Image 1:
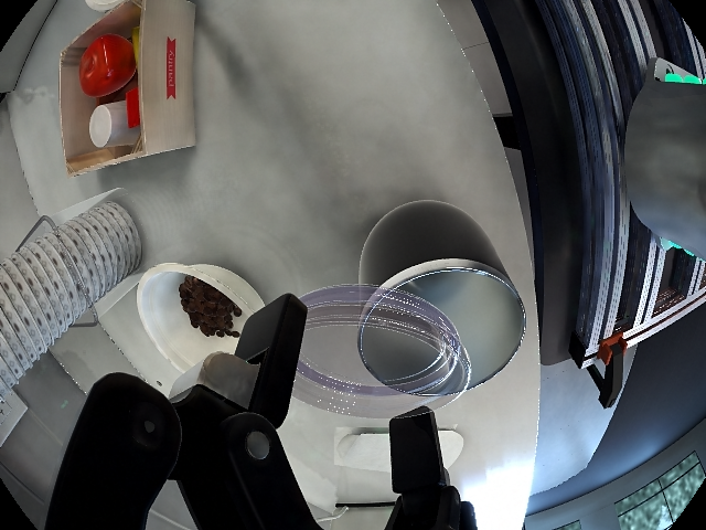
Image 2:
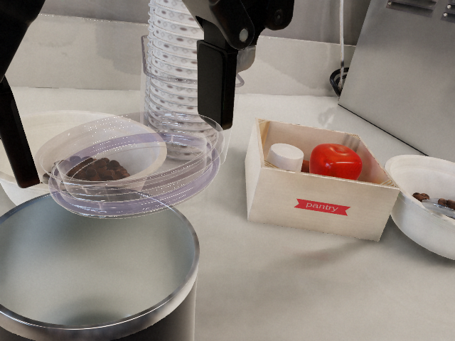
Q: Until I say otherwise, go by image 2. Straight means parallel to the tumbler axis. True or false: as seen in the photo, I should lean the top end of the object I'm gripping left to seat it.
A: False
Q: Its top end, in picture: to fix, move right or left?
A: right
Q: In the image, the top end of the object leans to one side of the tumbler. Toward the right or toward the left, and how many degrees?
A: Toward the left, 12.5°
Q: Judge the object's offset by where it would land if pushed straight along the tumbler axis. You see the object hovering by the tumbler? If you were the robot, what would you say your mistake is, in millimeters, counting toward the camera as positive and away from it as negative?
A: -31.4 mm
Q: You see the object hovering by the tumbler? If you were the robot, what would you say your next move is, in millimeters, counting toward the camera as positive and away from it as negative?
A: +31.4 mm
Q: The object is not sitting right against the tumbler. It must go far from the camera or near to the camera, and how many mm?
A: Near to the camera, by 31.4 mm.
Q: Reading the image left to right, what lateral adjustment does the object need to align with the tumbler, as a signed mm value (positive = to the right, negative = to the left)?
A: -15.8 mm
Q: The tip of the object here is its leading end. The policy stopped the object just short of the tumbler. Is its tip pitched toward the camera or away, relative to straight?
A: Its tip is pitched toward the camera.
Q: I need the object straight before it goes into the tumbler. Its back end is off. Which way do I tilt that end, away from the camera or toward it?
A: Toward the camera.
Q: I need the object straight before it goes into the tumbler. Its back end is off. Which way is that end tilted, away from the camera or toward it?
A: Away from the camera.
